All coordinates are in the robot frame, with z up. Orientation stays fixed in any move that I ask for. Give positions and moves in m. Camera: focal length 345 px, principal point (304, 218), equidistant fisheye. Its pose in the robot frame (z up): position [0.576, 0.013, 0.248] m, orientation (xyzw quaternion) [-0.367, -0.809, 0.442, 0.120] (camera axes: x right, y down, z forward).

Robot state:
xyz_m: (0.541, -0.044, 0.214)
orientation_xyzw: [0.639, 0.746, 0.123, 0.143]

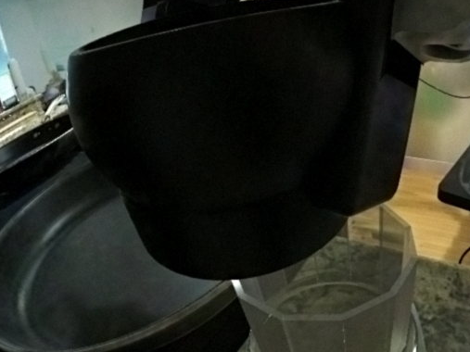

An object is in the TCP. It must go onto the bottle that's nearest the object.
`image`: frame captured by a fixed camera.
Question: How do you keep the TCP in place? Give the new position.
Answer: (0.541, -0.044, 0.214)

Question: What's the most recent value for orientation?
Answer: [0.639, 0.746, 0.123, 0.143]
